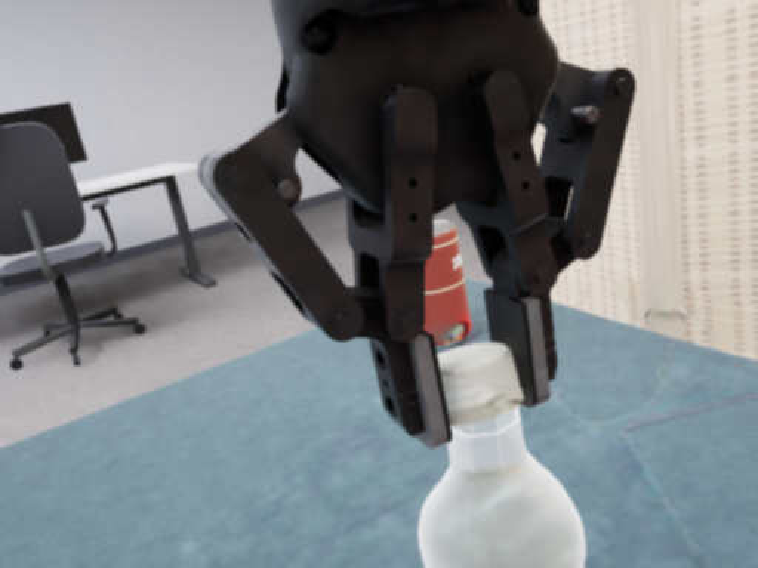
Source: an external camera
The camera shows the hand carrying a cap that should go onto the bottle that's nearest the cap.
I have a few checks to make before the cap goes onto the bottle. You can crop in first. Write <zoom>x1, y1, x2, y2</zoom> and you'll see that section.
<zoom>390, 320, 570, 500</zoom>
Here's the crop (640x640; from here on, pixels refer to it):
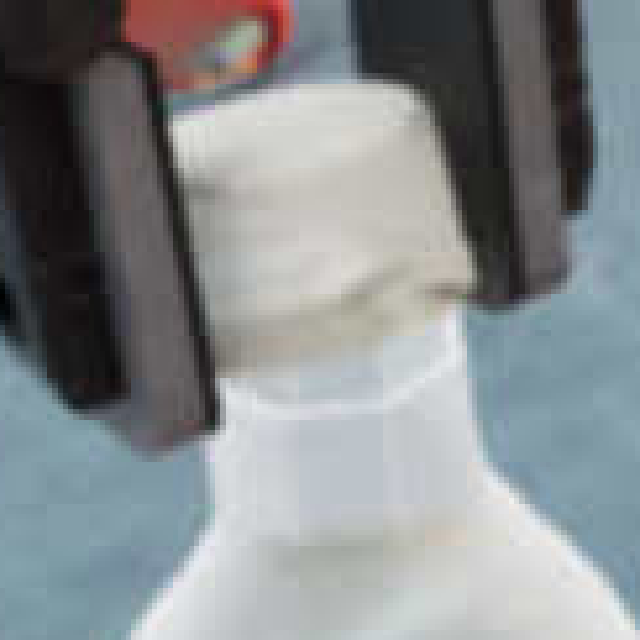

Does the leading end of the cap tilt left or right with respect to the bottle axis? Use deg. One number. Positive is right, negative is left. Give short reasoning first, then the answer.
Leading end at (304, 305)
10 mm back along its center line: (279, 203)
If it were straight, that would be at (288, 208)
The difference has a component of 8.2 px left
At about 10.95 px/mm, that's 8.2 / 10.95 = 0.7 mm
Its back end leans asin(0.7 / 10) = 4° that way, so its leading end points right
=> 4

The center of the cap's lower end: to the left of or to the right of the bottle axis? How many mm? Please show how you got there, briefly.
Leading end at (304, 305), bottle at (327, 344)
Gap along the axis ≈ 2.9 mm
Pushed straight on, it lands at (309, 332)
Its miss has a component of 16.1 px left
Scale that way ≈ 10.88 px/mm
Offset = 16.1 / 10.88 = 1.5 mm
=> left, 1.5 mm

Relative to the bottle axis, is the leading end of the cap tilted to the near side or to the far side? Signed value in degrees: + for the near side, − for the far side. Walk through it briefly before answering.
If it were straight, the cap would be seen about 61° from end-on
It's seen about 71° from end-on
Its back end leans 71 - 61 = 10° to the far side, so its leading end points to the near side
=> 10
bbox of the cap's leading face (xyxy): [138, 242, 473, 375]
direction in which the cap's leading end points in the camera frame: [0.25, 0.96, 0.12]
